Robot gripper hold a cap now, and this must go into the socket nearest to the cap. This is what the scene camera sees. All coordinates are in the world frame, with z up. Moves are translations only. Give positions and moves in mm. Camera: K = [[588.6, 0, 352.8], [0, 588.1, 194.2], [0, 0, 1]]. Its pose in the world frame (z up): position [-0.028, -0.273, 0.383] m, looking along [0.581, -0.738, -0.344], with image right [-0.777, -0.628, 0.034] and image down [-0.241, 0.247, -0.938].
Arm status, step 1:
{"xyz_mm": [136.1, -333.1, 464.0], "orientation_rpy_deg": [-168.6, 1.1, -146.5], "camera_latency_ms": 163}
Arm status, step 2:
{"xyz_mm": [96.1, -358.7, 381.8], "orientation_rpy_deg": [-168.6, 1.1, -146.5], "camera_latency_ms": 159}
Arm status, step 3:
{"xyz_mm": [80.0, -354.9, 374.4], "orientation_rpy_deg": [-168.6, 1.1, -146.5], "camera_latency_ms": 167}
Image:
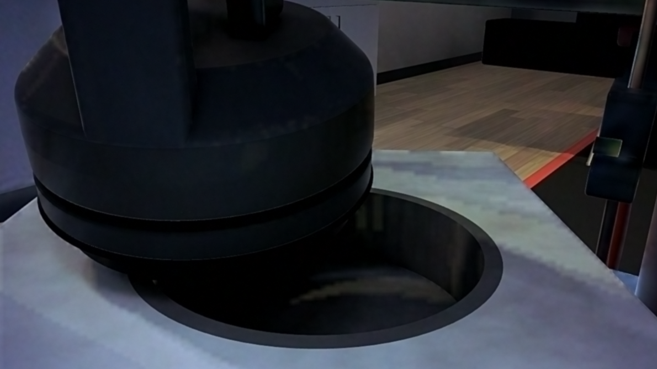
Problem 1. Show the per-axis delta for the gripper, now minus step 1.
[-56.1, -21.8, -89.6]
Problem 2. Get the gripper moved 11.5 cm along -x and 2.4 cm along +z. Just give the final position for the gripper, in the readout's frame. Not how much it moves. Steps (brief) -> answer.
Now at [80.0, -354.9, 374.4]
Move by [-115.0, 0.0, 24.0]
x: 80.0 - 115.0 = -35.0
y: -354.9 + 0.0 = -354.9
z: 374.4 + 24.0 = 398.4
So: [-35.0, -354.9, 398.4]
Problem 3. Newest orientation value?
[-168.6, 1.1, -146.5]
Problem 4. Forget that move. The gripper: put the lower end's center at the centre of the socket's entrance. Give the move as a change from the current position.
[-24.9, -10.8, -9.4]
